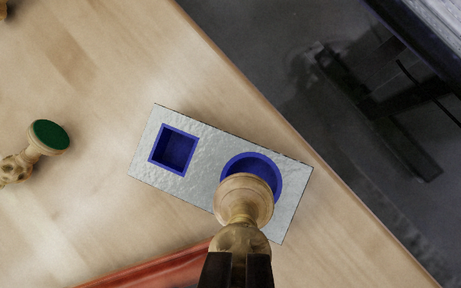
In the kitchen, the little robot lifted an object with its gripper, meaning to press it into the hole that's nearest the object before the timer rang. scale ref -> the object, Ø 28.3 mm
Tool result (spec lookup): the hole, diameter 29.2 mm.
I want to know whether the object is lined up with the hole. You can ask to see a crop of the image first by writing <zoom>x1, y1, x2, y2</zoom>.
<zoom>120, 68, 340, 288</zoom>
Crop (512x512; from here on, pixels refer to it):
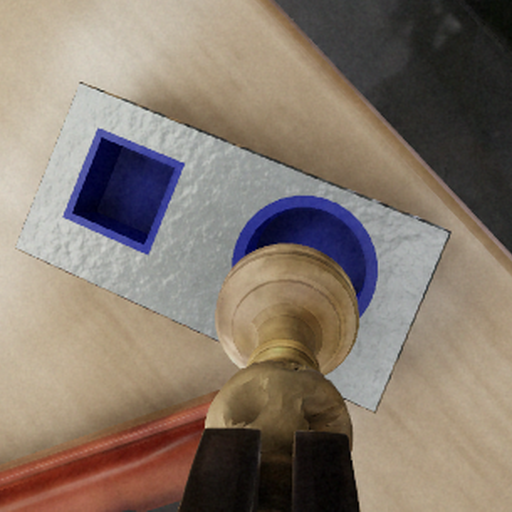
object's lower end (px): (287,306)
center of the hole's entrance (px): (303,268)
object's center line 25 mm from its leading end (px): (284,371)
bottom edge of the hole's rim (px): (303,330)
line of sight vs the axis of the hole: 8.4 deg
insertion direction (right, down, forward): [0.17, 0.03, 0.98]
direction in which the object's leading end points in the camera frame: [0.06, -0.27, 0.96]

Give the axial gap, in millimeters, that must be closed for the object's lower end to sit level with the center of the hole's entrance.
Unclear from nearly end-on: probably 20 to 38 mm. A look from the side would settle it.
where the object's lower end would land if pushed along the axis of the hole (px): (300,291)

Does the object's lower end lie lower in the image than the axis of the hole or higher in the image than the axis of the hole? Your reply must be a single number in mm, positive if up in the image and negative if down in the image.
-5

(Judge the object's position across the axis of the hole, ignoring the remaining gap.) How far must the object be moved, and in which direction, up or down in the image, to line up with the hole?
5 mm up

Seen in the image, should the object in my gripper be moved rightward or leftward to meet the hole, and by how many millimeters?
Rightward, 1 mm

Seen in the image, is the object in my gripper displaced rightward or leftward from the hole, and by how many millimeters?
Leftward, 1 mm

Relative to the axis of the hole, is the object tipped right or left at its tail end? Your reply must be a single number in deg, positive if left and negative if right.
-5.7

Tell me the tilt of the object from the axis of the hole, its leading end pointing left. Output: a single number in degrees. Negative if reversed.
5.7

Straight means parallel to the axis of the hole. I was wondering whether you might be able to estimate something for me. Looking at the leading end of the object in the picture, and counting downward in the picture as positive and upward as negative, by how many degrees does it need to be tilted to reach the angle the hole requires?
+17.1°
